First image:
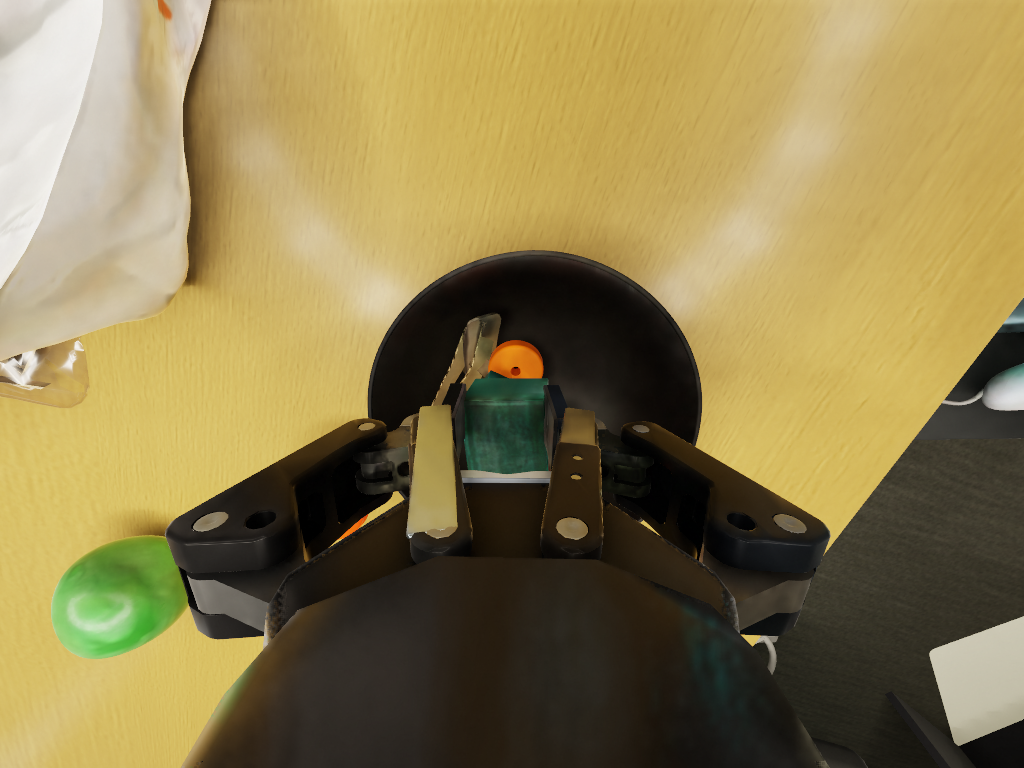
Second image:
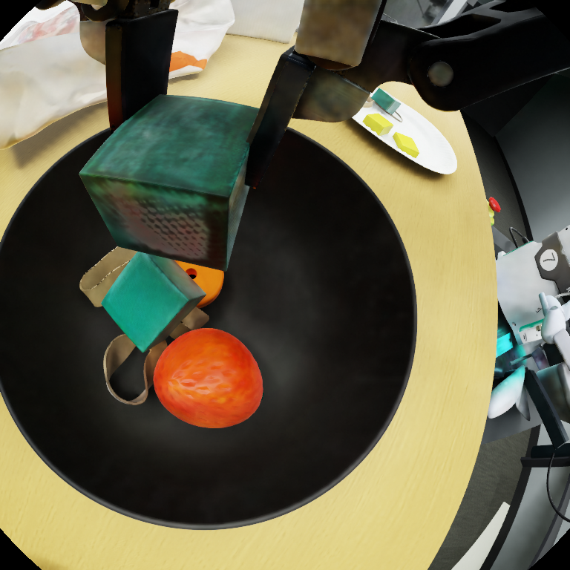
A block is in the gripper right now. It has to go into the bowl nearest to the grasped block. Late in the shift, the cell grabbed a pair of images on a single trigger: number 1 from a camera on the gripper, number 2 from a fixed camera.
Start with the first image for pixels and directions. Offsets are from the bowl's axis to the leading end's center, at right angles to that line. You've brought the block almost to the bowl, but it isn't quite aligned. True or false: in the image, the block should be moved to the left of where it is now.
False
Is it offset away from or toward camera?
Toward
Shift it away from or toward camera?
Away
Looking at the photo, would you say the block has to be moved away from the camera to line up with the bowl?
Yes
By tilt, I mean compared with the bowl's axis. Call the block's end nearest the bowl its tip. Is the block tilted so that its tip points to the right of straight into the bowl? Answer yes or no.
yes
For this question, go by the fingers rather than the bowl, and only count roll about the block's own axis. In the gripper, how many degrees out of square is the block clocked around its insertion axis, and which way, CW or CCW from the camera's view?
5.0° CCW
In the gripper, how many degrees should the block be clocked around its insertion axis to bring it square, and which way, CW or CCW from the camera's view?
5.0° CW
